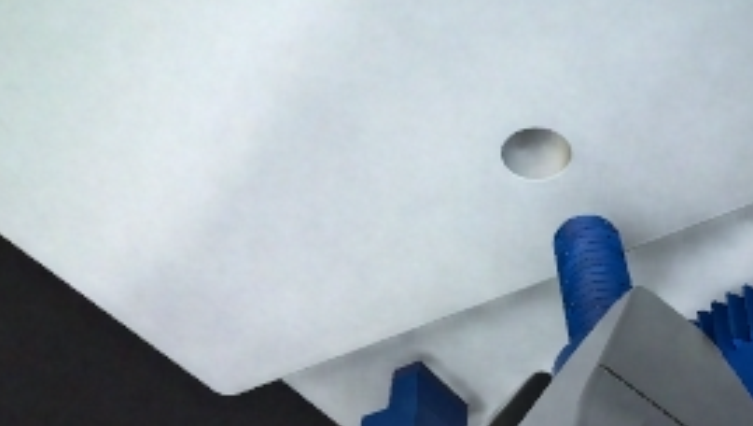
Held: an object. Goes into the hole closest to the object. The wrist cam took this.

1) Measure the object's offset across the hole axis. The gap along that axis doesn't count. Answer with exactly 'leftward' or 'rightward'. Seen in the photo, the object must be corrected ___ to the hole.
leftward

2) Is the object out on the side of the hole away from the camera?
Yes

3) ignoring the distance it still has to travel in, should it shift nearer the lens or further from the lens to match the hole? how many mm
nearer the lens, 2 mm

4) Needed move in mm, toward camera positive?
2 mm

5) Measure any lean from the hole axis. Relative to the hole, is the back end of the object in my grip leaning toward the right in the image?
Yes

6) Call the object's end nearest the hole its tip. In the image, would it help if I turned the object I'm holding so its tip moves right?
Yes

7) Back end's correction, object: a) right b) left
b

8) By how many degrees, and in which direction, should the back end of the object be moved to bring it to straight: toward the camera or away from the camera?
5.6°, away from the camera

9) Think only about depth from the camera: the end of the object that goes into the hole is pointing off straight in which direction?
Away from the camera

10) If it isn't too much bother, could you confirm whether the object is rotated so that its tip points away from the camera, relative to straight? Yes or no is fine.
Yes
